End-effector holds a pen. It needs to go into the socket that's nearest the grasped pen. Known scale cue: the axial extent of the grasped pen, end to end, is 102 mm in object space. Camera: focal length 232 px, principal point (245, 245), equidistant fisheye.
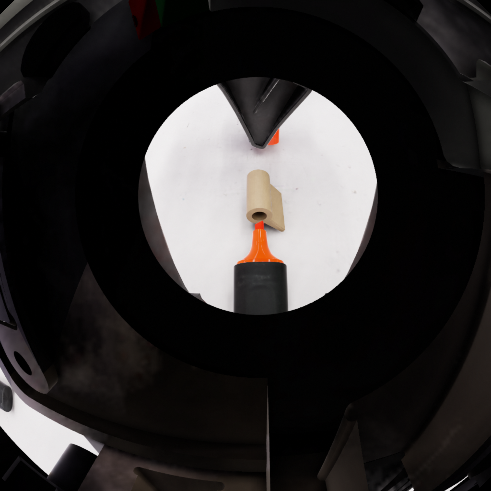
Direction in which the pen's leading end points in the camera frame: [0.01, -0.91, 0.42]
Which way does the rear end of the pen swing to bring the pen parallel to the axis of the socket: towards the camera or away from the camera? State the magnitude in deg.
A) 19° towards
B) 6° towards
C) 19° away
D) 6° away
B
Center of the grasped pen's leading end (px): (259, 221)
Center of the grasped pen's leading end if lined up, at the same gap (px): (259, 228)
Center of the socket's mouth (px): (259, 216)
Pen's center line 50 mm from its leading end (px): (261, 309)
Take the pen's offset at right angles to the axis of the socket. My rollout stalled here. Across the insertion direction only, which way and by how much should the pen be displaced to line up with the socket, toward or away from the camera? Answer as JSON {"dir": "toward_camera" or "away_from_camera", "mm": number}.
{"dir": "away_from_camera", "mm": 6.4}
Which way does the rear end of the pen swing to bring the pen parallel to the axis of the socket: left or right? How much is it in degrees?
0°
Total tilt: 6°
